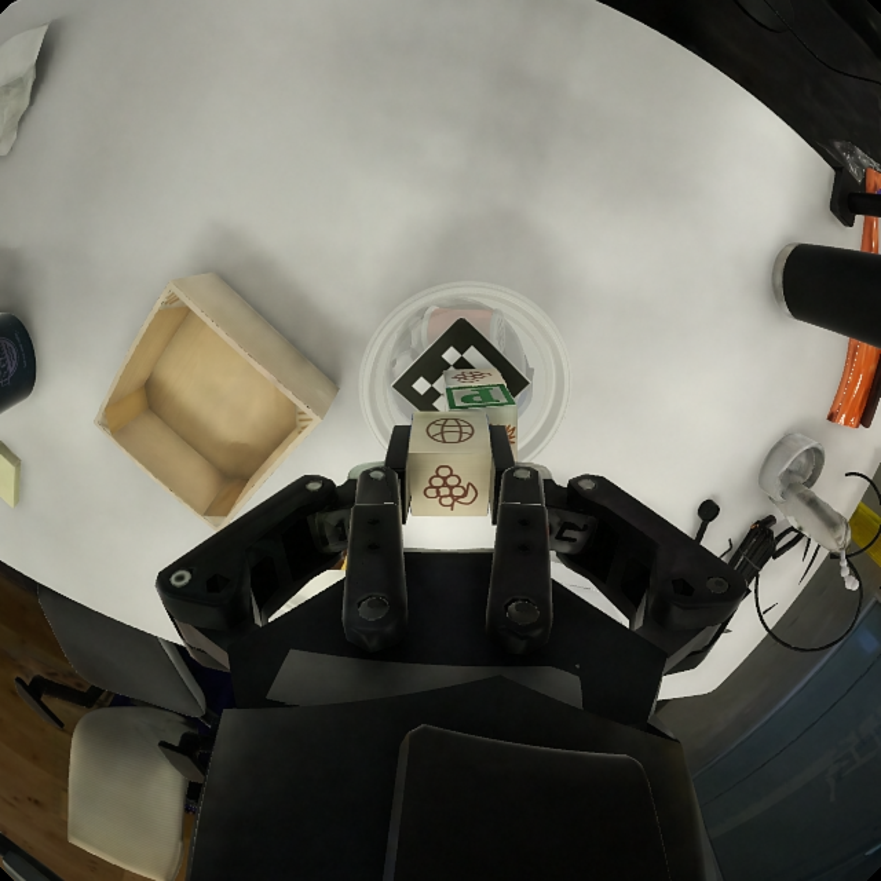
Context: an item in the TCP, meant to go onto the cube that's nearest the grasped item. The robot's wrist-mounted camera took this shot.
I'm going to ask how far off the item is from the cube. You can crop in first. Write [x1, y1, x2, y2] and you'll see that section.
[350, 330, 590, 570]
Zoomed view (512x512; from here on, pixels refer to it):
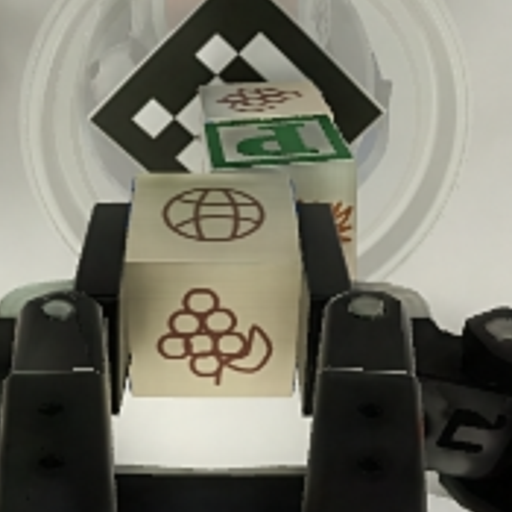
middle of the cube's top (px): [286, 232]
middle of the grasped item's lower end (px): [212, 238]
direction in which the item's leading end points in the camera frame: [0.01, -0.55, 0.84]
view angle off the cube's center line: 26 degrees
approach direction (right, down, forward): [-0.05, -0.43, 0.90]
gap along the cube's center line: 5.6 mm
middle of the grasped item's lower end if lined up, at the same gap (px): [290, 244]
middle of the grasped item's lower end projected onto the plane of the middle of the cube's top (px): [210, 226]
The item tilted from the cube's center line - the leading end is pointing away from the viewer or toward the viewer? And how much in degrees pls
7 degrees toward
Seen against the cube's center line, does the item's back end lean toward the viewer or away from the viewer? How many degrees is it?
7 degrees away
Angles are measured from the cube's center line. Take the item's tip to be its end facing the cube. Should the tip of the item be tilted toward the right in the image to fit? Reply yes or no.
no
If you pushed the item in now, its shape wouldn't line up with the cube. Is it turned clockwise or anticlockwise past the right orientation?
It's turned clockwise past it.
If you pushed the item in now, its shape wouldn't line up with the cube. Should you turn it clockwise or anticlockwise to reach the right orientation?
Turn it anticlockwise.
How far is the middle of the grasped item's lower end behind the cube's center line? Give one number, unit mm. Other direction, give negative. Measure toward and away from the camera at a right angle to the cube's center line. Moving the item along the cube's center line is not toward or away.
-5.3
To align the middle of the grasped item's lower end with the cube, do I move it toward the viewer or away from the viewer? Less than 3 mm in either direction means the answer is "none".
away
